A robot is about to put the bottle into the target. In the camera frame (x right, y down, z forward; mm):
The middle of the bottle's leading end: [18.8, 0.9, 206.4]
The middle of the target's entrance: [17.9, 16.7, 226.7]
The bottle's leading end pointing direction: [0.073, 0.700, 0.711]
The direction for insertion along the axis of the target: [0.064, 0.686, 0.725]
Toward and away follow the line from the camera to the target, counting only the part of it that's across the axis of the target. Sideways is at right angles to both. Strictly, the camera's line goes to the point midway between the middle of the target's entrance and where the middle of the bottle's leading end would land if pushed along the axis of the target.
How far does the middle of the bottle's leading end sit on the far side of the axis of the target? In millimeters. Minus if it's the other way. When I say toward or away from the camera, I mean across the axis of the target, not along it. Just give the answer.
-2

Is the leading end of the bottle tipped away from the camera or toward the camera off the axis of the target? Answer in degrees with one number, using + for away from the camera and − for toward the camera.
-1

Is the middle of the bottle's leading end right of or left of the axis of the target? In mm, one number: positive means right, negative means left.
3

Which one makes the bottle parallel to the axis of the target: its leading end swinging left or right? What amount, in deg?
Left, 1 deg
